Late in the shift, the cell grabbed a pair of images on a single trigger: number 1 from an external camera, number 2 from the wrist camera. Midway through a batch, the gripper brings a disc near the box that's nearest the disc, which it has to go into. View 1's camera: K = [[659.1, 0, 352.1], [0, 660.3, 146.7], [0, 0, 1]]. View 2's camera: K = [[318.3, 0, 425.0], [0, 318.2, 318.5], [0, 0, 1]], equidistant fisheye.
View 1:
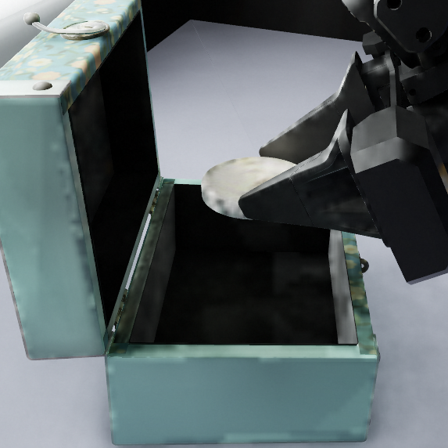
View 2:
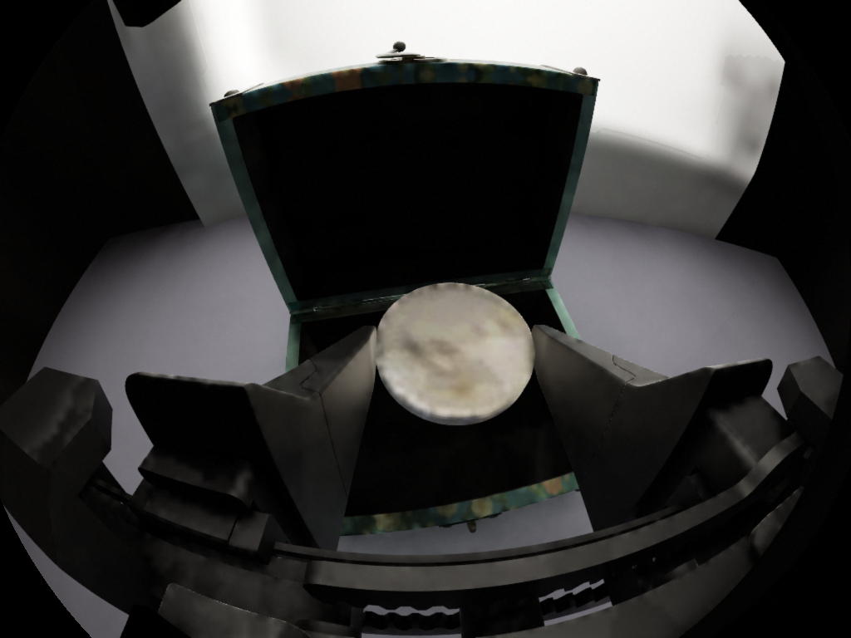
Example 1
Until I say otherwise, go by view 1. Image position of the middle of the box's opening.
[251, 251]
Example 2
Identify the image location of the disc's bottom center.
[256, 193]
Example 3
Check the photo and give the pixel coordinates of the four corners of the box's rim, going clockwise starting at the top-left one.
[174, 183], [334, 189], [358, 344], [128, 343]
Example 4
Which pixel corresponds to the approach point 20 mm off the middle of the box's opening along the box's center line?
[253, 220]
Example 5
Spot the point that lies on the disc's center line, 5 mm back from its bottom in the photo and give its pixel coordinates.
[256, 185]
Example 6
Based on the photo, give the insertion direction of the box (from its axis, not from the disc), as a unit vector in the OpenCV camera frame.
[-0.10, 0.89, 0.44]
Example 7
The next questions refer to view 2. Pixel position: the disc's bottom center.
[454, 353]
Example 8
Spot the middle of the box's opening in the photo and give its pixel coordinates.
[445, 390]
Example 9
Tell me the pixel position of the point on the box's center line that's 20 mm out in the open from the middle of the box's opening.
[447, 371]
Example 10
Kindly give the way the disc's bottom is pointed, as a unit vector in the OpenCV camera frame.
[-0.02, 0.63, 0.78]
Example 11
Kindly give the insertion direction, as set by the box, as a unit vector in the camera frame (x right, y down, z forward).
[0.02, 0.59, 0.81]
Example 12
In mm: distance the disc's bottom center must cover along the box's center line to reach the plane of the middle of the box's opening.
36.1 mm
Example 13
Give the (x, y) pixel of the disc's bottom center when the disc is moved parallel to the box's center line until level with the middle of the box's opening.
[449, 392]
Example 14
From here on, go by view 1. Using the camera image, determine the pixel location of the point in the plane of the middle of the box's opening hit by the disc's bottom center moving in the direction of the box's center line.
[254, 250]
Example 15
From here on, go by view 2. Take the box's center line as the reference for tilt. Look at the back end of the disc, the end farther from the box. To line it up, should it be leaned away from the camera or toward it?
Toward it
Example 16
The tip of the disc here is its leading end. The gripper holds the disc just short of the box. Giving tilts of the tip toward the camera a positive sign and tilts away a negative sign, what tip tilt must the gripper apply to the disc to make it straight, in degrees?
-3.0°
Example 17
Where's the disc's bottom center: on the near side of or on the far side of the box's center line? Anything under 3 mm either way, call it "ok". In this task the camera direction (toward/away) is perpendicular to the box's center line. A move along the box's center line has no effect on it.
ok
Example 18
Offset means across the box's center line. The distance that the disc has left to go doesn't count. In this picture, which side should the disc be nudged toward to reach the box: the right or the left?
It should be nudged toward the left.
